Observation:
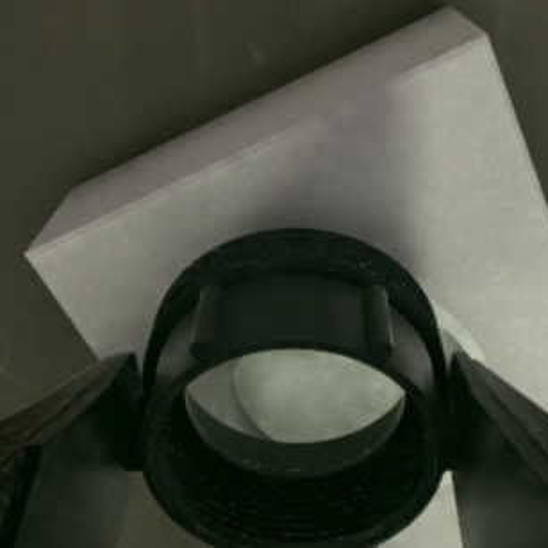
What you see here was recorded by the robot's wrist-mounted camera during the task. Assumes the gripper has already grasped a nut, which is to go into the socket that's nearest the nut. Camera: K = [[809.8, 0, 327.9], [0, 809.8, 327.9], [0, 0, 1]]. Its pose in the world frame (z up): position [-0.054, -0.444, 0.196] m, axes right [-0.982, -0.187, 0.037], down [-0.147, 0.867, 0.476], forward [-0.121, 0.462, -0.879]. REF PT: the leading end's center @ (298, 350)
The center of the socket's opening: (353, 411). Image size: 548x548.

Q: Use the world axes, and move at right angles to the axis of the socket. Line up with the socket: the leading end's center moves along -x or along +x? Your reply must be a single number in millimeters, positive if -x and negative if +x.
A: 17
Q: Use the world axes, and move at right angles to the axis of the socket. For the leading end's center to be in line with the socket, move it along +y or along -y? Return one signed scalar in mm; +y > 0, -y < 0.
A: 22
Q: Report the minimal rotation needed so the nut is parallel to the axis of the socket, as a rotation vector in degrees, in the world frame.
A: [6, 0, 0]
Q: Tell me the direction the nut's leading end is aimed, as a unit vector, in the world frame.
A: [0.00, -0.11, -0.99]
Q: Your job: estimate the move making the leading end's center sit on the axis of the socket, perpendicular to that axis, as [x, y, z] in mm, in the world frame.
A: [-16.8, 22.1, 0.0]
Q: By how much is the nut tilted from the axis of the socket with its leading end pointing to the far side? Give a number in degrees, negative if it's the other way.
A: -6
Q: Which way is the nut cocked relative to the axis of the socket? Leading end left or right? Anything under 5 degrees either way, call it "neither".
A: neither
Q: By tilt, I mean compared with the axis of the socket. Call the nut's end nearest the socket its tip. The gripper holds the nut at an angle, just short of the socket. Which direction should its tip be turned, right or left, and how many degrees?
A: Left, 2 degrees
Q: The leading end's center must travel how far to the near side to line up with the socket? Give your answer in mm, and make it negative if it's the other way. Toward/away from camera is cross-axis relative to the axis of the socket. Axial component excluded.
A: -26
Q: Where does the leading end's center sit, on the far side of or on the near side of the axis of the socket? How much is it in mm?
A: 26 mm to the near side
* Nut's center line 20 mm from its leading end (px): (296, 417)
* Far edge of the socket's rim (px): (358, 510)
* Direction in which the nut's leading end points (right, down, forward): [-0.02, -0.57, 0.82]
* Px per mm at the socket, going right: 4.3
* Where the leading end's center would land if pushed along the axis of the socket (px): (298, 316)
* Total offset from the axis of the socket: 28 mm
